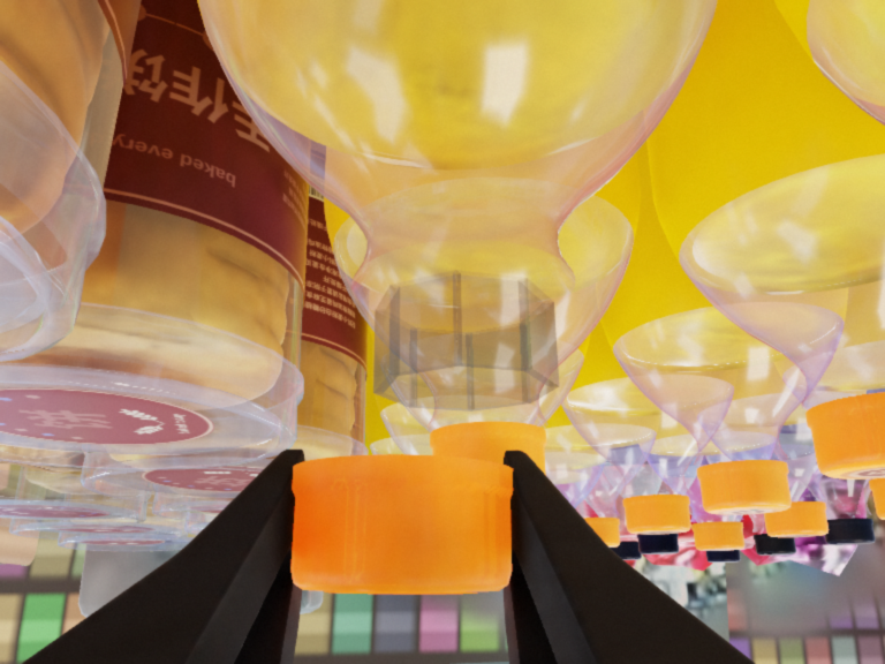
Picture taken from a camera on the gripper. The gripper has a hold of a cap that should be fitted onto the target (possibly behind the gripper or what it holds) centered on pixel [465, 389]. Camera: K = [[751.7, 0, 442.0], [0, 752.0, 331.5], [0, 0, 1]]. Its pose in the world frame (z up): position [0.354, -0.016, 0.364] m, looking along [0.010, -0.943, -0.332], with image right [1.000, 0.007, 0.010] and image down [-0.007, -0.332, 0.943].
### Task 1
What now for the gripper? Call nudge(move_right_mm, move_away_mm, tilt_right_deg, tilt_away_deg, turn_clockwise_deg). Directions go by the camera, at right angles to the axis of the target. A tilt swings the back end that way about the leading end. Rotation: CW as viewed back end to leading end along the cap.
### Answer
nudge(8.8, -5.7, 1, -1, 0)
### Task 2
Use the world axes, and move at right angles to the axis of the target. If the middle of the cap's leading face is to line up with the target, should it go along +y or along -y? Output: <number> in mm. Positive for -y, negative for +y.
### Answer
-5.7
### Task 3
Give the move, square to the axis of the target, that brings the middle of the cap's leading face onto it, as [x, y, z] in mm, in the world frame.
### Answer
[8.8, 5.7, 0.0]
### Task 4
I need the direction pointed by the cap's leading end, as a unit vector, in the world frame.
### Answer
[0.02, 0.02, -1.00]
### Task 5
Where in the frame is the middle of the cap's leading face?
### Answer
(404,471)
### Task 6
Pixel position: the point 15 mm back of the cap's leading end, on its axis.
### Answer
(401,581)
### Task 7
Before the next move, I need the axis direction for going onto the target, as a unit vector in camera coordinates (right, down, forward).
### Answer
[-0.01, -0.94, 0.33]
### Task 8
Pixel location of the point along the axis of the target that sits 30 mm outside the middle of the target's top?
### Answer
(470,616)
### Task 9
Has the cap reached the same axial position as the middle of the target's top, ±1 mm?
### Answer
No
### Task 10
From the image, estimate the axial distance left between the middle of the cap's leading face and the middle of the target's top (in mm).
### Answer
10.5 mm
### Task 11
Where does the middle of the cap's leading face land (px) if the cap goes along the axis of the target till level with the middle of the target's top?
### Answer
(404,400)
